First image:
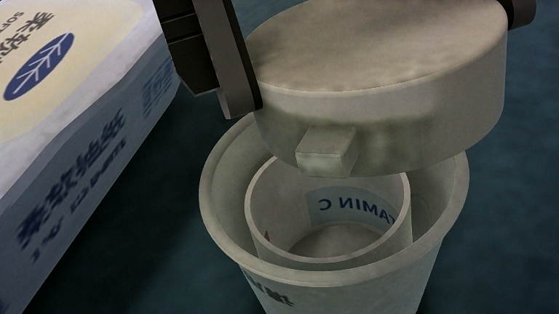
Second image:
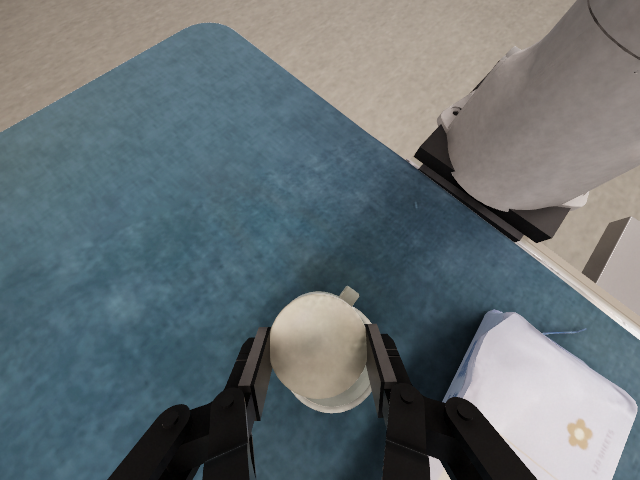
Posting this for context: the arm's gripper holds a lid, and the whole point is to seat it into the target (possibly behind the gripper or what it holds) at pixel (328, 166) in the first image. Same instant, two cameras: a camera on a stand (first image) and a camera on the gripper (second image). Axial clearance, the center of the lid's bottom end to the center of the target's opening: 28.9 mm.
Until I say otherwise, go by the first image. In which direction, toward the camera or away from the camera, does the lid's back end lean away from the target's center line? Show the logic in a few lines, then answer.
Leading end at (376, 107)
10 mm back along its center line: (370, 66)
If it were straight, that would be at (373, 71)
The difference has a component of 5.7 px away from the camera
At about 2.85 px/mm, that's 5.7 / 2.85 = 2.0 mm
Its back end leans asin(2.0 / 10) = 12° that way, so its leading end points toward the camera
So: away
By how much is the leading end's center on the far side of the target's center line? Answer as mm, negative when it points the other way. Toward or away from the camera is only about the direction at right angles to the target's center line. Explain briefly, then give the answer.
Leading end at (376, 107), target at (328, 166)
Gap along the axis ≈ 28.9 mm
Pushed straight in, it lands at (383, 193)
Its miss has a component of 32.9 px toward the camera
Scale that way ≈ 2.77 px/mm
Offset = 32.9 / 2.77 = 11.9 mm
So: -11.9
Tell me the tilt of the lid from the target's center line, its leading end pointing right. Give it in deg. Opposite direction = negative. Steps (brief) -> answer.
Leading end at (376, 107)
10 mm back along its center line: (370, 66)
If it were straight, that would be at (373, 71)
The difference has a component of 1.6 px left
At about 4.78 px/mm, that's 1.6 / 4.78 = 0.3 mm
Its back end leans asin(0.3 / 10) = 2° that way, so its leading end points right
So: 2
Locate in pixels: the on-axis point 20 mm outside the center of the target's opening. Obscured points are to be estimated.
(318, 111)
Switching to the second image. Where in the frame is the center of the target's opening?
(331, 353)
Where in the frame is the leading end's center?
(318, 334)
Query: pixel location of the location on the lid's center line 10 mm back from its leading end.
(318, 340)
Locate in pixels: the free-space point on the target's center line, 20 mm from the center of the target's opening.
(333, 359)
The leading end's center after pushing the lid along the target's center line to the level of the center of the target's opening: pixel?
(318, 331)
